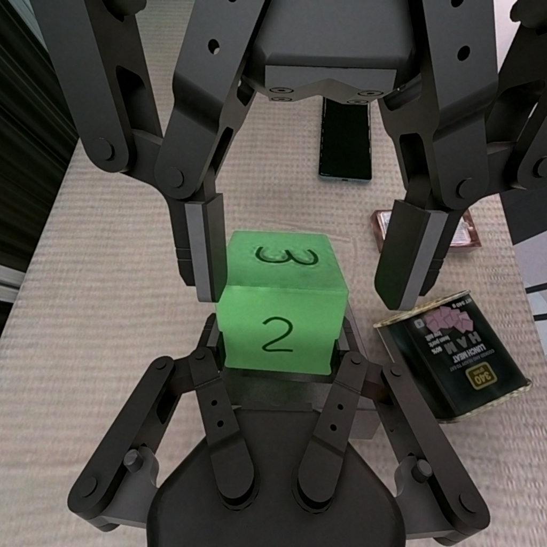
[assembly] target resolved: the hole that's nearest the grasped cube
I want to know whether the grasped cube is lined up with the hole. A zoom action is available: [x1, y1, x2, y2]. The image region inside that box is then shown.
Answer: [110, 210, 340, 440]
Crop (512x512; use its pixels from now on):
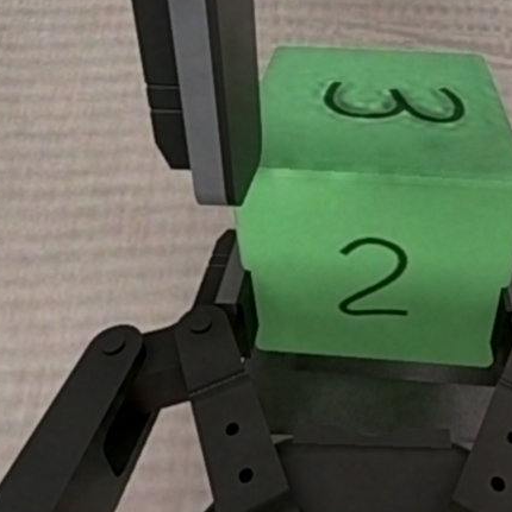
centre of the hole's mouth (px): (395, 286)
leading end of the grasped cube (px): (373, 270)
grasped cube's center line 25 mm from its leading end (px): (374, 216)
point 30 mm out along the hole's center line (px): (398, 227)
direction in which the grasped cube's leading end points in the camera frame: [-0.01, 0.84, 0.54]
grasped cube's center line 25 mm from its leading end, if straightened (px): (374, 217)
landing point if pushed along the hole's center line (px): (372, 300)
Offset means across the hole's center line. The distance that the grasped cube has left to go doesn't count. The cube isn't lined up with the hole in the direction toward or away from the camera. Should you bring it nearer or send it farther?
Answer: Farther
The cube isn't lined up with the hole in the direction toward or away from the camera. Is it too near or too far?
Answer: Too near
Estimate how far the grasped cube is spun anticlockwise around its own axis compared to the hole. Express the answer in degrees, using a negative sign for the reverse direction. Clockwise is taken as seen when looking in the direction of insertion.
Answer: 0.6
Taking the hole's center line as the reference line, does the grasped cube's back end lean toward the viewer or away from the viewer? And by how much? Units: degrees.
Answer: 0.7 deg away
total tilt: 0.8 deg
